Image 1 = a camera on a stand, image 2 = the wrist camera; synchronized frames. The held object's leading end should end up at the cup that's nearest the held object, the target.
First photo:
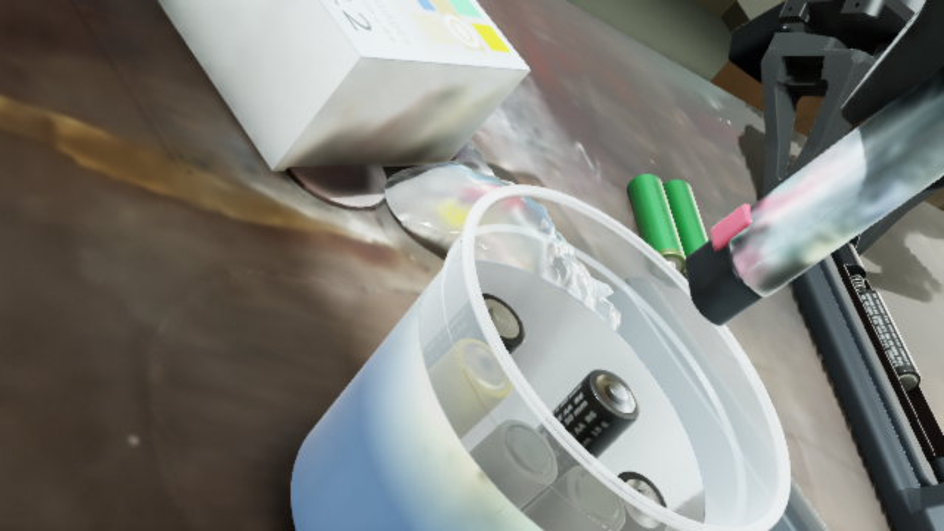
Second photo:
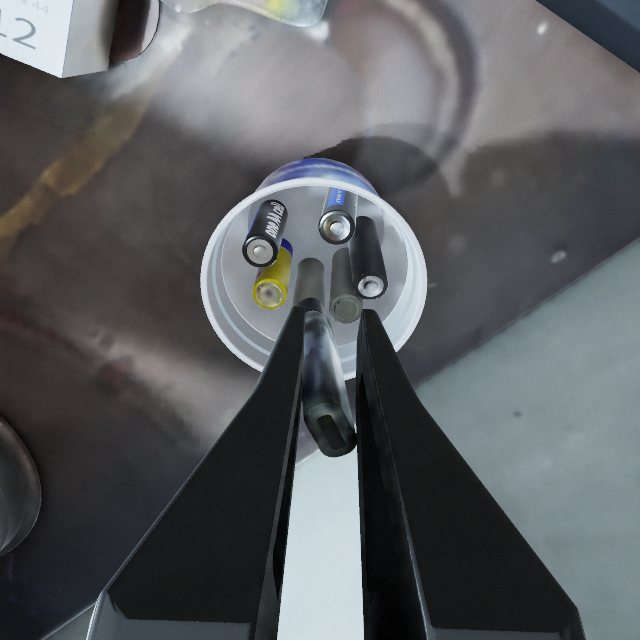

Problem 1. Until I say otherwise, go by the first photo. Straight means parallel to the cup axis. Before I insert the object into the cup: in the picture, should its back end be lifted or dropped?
Lifted

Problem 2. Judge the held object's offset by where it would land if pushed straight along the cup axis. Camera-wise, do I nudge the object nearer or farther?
farther
